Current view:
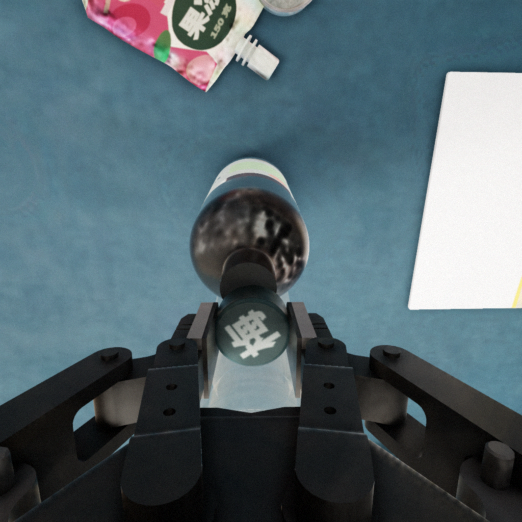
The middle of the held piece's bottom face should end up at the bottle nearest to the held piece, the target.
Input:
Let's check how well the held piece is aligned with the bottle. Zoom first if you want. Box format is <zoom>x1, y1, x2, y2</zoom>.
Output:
<zoom>170, 220, 360, 410</zoom>
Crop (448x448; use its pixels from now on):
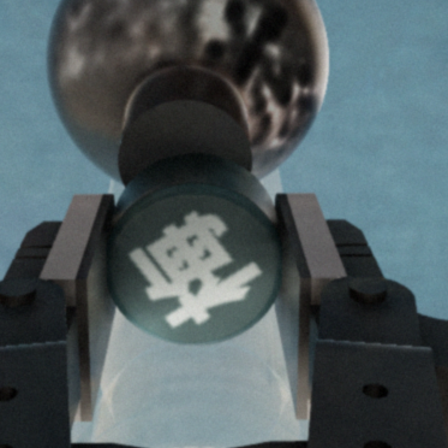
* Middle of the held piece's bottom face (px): [195, 230]
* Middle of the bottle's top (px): [185, 162]
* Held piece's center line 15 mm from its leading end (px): [194, 270]
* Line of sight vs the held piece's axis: 26 degrees
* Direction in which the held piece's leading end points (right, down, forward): [-0.01, -0.29, 0.96]
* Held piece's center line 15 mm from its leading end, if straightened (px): [195, 278]
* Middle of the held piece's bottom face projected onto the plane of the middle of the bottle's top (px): [195, 218]
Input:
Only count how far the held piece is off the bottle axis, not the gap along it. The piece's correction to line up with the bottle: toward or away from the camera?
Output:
Toward
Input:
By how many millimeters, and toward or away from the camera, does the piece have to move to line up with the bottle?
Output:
11.4 mm toward the camera.
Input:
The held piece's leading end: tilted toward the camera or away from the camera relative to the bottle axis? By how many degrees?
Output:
Away, 5 degrees
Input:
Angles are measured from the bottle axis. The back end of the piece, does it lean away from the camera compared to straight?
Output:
No
